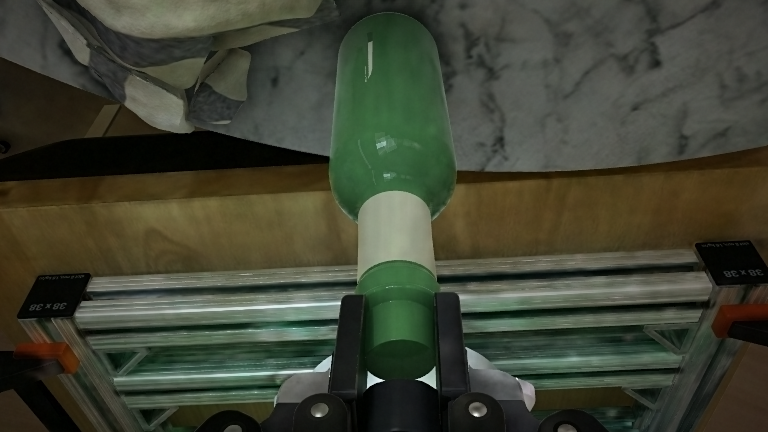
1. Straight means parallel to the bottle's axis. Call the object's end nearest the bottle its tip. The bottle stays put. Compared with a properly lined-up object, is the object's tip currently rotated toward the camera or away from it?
The tip is rotated 2° away from the camera.
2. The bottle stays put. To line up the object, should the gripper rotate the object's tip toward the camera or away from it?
Rotate the tip 2° toward the camera.
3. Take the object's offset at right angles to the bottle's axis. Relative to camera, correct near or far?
Near
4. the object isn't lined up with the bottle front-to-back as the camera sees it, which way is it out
back, away from the camera
